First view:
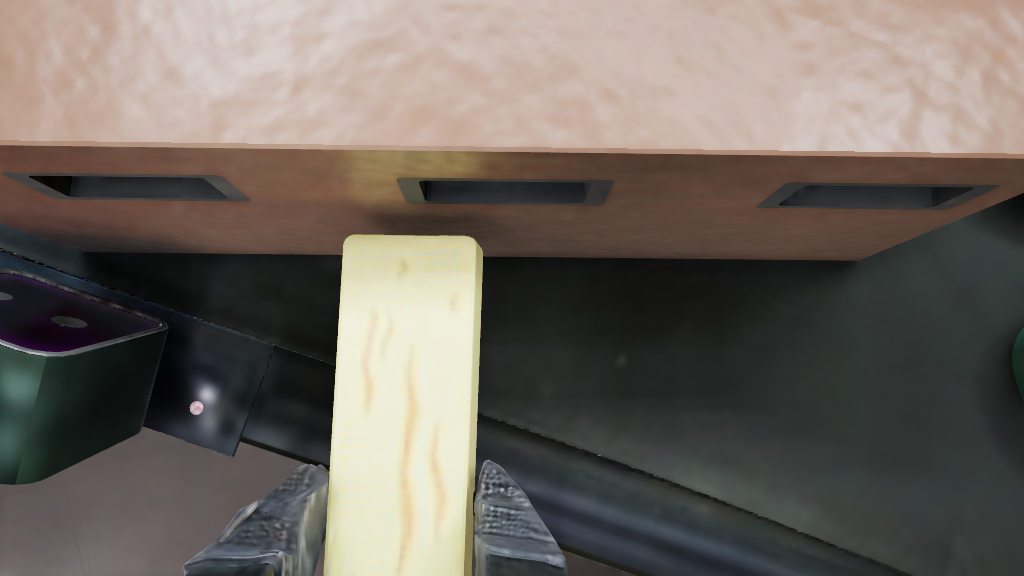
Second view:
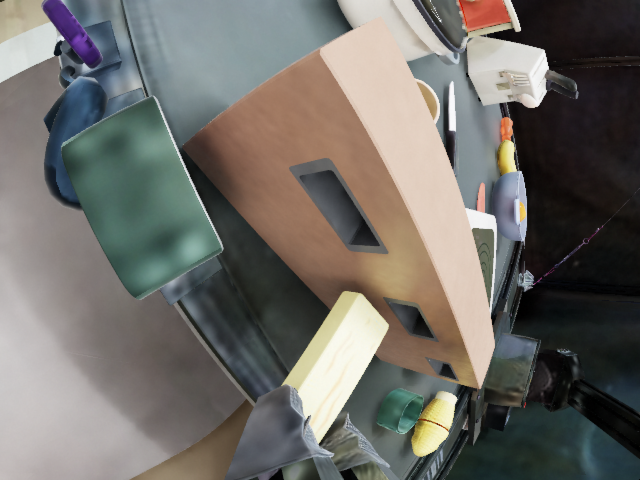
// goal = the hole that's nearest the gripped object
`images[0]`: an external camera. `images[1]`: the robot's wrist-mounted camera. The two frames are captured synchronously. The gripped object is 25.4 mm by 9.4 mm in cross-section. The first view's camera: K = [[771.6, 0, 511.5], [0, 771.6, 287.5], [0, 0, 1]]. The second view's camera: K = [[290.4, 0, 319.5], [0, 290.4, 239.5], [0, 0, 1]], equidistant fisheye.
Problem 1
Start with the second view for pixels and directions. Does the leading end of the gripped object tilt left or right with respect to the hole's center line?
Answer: right

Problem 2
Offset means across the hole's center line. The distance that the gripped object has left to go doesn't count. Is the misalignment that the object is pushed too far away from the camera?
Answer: No

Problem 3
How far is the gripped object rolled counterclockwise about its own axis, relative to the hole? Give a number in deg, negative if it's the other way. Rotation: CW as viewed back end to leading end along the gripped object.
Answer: 6

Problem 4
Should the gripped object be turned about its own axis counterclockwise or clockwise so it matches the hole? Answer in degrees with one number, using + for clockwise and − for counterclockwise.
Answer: 6

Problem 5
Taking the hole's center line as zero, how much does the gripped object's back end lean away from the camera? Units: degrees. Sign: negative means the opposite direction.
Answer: 0

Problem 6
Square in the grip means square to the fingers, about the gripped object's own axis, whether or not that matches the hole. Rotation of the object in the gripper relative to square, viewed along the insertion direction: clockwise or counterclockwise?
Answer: Counterclockwise
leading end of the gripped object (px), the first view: [414, 239]
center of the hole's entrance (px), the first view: [505, 192]
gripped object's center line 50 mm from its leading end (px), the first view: [402, 508]
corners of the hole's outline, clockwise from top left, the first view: [417, 180], [592, 182], [584, 203], [425, 201]
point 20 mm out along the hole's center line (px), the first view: [504, 305]
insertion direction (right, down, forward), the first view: [0.01, -0.99, 0.15]
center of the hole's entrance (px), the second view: [413, 321]
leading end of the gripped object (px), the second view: [368, 308]
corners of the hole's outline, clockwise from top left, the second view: [388, 301], [416, 307], [434, 338], [410, 332]
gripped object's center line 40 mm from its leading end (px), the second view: [316, 393]
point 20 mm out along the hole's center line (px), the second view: [393, 362]
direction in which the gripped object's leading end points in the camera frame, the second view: [0.53, -0.73, 0.43]
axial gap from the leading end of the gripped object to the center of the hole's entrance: 5.8 mm
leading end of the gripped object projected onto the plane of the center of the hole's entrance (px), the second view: [374, 296]
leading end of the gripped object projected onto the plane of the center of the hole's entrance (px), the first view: [415, 209]

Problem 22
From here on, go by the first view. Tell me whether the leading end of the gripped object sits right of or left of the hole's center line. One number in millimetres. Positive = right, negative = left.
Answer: -16.3
